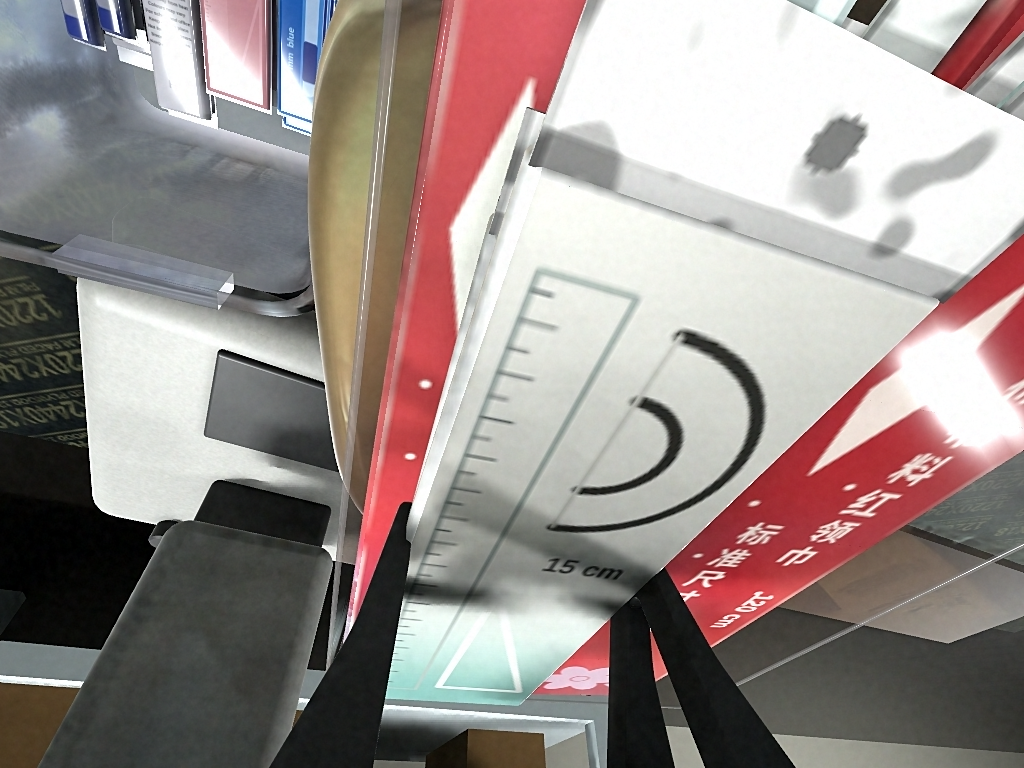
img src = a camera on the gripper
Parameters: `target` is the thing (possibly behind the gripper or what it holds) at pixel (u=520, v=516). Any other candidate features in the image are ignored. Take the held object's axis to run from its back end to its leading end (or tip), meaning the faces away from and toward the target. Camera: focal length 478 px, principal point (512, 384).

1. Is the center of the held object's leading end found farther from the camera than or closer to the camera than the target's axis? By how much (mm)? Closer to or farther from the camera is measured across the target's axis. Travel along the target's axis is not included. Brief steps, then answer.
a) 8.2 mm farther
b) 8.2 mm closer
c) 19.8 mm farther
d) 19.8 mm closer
Leading end at (521, 552), target at (520, 516)
Gap along the axis ≈ 15.5 mm
Pushed straight on, it lands at (519, 501)
Its miss has a component of 15.0 px closer to the camera
Scale that way ≈ 1.84 px/mm
Offset = 15.0 / 1.84 = 8.2 mm
Answer: b

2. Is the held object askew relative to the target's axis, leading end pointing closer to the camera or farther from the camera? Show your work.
If it were straight, the held object would be seen about 63° from end-on
It's seen about 61° from end-on
Its back end leans 63 - 61 = 2° closer to the camera, so its leading end points farther from the camera
Answer: Farther

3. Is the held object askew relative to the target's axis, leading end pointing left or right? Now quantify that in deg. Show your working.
Leading end at (521, 552)
10 mm back along its center line: (523, 589)
If it were straight, that would be at (523, 590)
The difference has a component of 0.5 px right
At about 4.0 px/mm, that's 0.5 / 4.0 = 0.1 mm
Its back end leans asin(0.1 / 10) = 1° that way, so its leading end points left
Answer: Left, 1°

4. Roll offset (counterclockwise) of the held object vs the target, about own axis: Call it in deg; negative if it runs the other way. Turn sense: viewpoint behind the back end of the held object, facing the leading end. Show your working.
Across its leading end, its midline runs from (401, 536) to (628, 566)
Matched to the target, that would run from (400, 538) to (629, 564)
So it's rolled about 2° clockwise
Answer: -2

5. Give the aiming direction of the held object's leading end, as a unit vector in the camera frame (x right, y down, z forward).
[-0.04, -0.66, 0.75]

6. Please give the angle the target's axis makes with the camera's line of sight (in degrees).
59°
